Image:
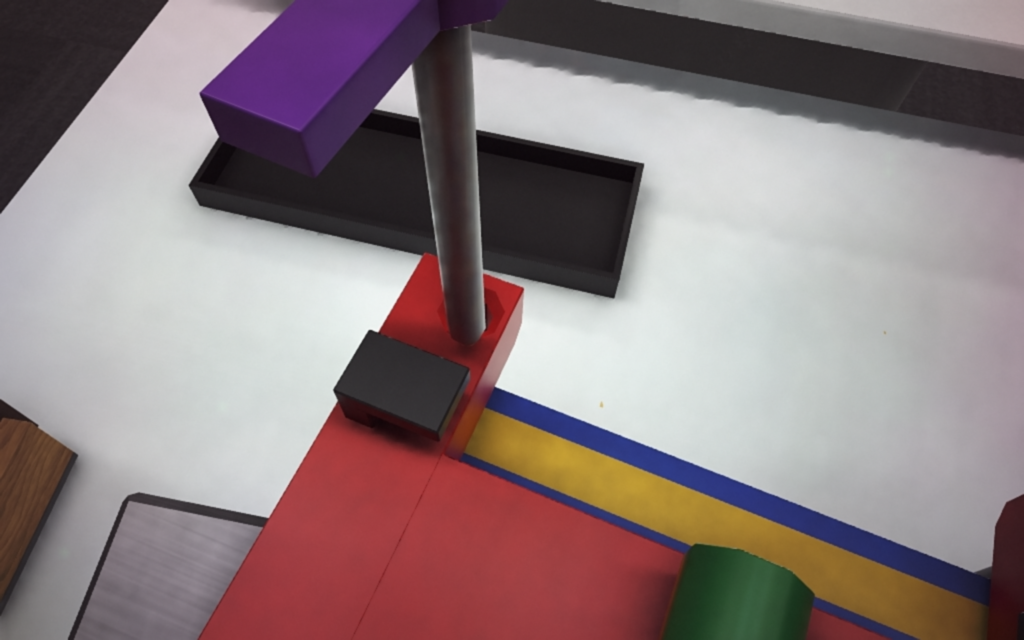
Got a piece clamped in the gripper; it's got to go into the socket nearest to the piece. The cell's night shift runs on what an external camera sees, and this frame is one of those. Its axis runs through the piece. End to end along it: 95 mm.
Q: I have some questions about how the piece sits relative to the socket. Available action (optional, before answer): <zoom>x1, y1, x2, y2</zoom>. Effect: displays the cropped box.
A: <zoom>380, 250, 620, 490</zoom>
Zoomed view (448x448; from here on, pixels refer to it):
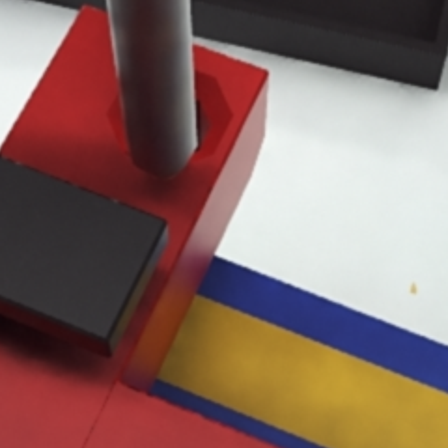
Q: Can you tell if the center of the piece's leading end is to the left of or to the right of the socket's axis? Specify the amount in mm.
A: Left, 0.9 mm
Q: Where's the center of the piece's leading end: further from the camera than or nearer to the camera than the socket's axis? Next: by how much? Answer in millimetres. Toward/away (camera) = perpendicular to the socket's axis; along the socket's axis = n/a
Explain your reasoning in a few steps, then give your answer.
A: Bottom at x=163, y=171, socket at x=169, y=114
Gap along the axis ≈ 1.3 mm
Pushed straight in, it lands at x=164, y=178
Its miss has a component of 62.9 px nearer to the camera
Scale that way ≈ 9.07 px/mm
Offset = 62.9 / 9.07 = 6.9 mm
So: Nearer, 6.9 mm
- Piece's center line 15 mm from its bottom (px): x=155, y=83
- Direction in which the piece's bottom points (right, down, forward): [-0.01, 0.52, 0.85]
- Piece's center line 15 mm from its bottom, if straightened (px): x=158, y=86
